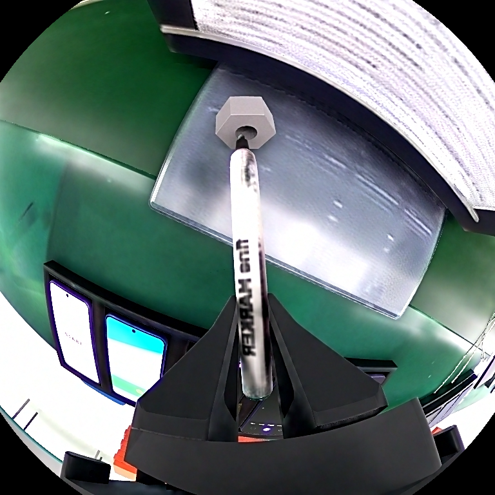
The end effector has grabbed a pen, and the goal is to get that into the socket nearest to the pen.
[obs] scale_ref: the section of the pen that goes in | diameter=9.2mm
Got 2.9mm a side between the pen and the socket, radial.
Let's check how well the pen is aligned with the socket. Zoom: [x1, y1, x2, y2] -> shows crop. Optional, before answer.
[190, 100, 290, 200]
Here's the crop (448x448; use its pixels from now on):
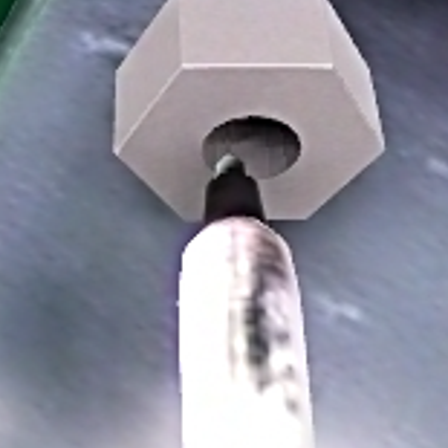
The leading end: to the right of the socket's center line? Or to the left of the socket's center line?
left
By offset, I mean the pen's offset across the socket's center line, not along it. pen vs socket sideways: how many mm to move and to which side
3.3 mm, right
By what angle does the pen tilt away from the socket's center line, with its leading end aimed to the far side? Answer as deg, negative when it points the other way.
-0.6
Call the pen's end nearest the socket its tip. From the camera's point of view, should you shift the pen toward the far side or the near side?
The far side
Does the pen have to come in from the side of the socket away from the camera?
No
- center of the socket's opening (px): (251, 150)
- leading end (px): (230, 158)
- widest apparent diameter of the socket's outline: 99 px
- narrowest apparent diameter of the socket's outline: 64 px
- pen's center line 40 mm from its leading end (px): (245, 386)
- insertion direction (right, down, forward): [-0.06, -0.98, 0.20]
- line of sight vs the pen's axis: 47.9°
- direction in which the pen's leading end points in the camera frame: [-0.06, -0.98, 0.18]
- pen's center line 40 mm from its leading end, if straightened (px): (245, 384)
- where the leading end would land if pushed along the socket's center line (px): (229, 144)
